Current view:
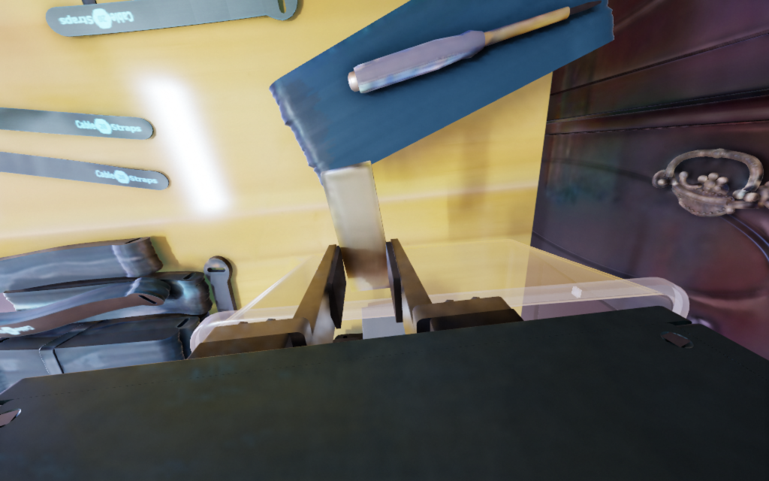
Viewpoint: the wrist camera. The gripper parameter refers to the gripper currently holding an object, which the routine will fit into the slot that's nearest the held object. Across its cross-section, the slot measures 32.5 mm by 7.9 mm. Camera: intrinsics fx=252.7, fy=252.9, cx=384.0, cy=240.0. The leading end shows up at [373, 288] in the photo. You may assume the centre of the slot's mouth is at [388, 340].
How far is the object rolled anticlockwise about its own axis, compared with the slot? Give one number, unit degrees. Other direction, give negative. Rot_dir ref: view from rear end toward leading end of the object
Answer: 0
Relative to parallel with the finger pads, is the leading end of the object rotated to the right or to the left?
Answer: Right
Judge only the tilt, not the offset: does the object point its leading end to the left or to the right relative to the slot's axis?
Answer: Left
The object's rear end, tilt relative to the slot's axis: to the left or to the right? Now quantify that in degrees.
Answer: Right, 5°
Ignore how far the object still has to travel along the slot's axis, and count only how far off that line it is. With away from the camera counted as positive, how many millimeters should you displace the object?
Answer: 3.4 mm
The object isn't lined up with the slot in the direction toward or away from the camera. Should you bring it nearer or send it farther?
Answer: Farther
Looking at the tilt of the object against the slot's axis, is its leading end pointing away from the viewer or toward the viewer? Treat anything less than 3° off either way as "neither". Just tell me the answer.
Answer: Toward
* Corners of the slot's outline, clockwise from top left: [370, 339], [405, 333], [406, 342], [371, 348]
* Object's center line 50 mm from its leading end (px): [359, 229]
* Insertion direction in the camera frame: [0.16, 0.67, 0.72]
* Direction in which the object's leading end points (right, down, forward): [0.11, 0.74, 0.66]
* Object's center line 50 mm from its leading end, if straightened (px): [353, 236]
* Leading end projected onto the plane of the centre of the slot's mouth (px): [392, 342]
